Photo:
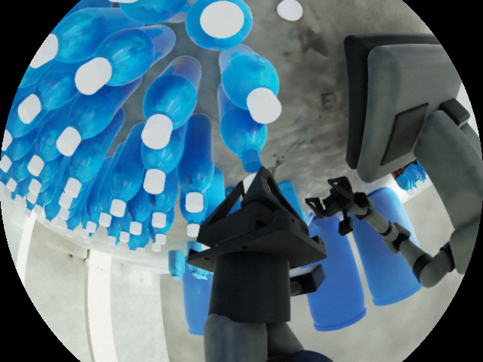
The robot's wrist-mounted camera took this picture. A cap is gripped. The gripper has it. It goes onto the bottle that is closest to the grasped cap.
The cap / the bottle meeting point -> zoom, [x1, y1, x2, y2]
[200, 140, 300, 240]
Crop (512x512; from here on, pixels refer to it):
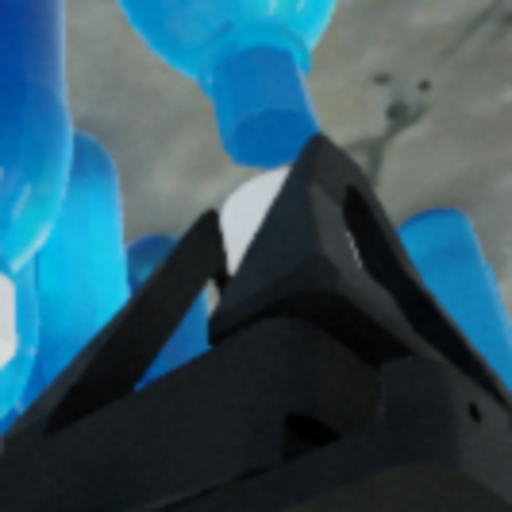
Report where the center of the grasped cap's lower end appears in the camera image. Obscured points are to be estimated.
(288, 211)
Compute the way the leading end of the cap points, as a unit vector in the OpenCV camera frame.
[-0.14, -0.79, 0.59]
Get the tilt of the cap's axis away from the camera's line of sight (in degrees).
55°
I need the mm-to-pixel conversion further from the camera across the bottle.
2.5
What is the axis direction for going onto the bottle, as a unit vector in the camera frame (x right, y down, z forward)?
[-0.14, -0.80, 0.58]
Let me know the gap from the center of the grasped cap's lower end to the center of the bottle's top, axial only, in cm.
2.9 cm
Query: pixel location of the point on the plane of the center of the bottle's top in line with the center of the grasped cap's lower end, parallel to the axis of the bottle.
(265, 116)
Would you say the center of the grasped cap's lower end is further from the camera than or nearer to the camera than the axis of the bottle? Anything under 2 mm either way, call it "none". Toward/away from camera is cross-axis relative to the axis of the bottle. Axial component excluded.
nearer
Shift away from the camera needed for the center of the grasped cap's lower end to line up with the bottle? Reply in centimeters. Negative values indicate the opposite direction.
0.8
